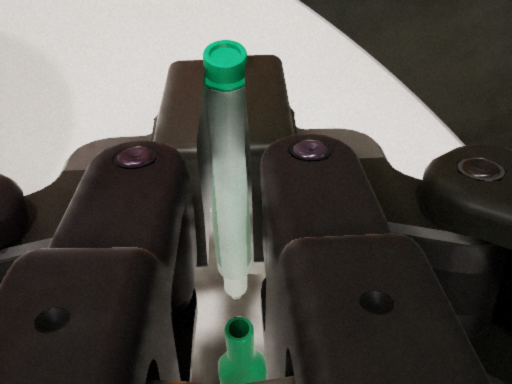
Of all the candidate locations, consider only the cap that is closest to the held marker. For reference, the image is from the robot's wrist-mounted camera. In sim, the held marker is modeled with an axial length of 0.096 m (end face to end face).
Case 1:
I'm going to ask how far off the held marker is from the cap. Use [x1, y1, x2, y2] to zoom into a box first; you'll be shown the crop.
[120, 190, 300, 370]
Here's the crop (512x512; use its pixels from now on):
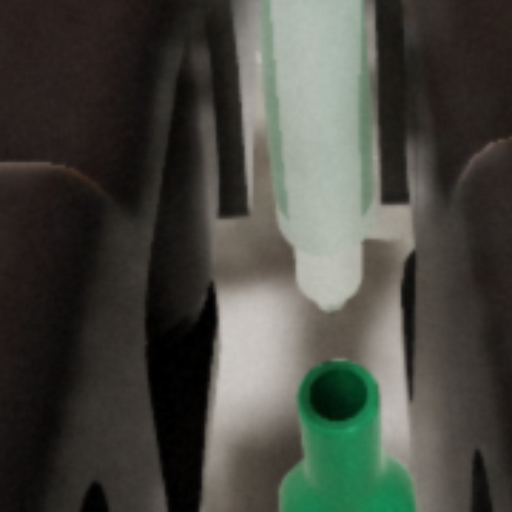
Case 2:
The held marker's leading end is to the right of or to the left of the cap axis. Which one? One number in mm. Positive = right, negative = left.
0
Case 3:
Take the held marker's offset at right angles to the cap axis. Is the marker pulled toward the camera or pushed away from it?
pulled
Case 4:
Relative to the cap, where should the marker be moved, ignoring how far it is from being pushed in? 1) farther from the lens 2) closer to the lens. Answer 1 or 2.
1
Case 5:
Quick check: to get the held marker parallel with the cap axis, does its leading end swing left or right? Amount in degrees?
1 deg right
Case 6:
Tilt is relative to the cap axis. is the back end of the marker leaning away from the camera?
no
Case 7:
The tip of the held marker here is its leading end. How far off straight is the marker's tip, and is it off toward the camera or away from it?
6°, away from the camera
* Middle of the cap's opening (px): (338, 394)
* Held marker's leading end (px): (331, 311)
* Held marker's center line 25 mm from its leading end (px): (325, 195)
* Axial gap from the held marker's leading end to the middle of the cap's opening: 21 mm
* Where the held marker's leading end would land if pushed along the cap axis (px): (340, 407)
